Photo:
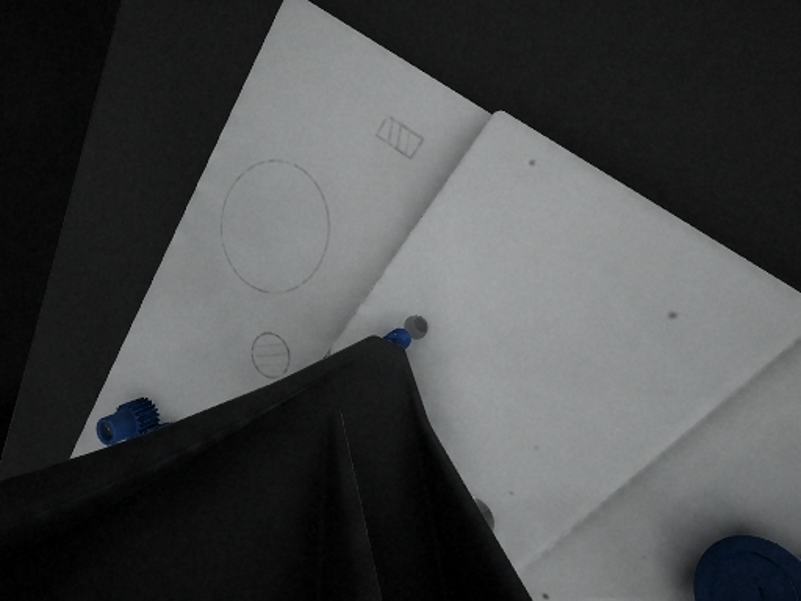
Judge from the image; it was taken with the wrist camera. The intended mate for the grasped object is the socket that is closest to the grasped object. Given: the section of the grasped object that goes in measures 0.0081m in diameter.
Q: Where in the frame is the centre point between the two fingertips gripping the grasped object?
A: [372, 356]

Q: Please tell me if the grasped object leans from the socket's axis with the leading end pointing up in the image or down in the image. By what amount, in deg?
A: Hard to tell from this view: somewhere between 32° up and 2° up. I'd look again from closer, or from another side.

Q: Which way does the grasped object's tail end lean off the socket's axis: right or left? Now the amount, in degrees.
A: Hard to tell from this view: somewhere between 22° left and 8° right. A closer look or another angle would help.

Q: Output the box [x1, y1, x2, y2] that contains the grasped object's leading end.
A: [391, 327, 411, 348]

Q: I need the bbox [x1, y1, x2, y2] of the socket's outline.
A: [404, 315, 427, 339]

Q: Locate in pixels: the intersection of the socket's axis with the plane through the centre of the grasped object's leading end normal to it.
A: [413, 328]

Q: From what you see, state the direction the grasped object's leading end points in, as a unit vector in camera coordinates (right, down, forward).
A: [0.41, -0.22, 0.88]

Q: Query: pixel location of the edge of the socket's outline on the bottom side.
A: [415, 339]

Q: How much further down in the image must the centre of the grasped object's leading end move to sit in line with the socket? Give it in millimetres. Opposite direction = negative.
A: -3.9

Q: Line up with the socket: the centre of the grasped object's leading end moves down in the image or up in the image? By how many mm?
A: Up, 3.9 mm

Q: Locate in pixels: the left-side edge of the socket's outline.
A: [403, 326]

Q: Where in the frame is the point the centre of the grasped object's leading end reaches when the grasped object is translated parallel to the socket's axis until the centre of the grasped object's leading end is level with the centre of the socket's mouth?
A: [403, 336]

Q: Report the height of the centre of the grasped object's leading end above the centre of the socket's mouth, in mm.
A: 2.6 mm

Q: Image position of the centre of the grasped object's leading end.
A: [400, 338]

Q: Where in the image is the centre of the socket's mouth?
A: [415, 327]
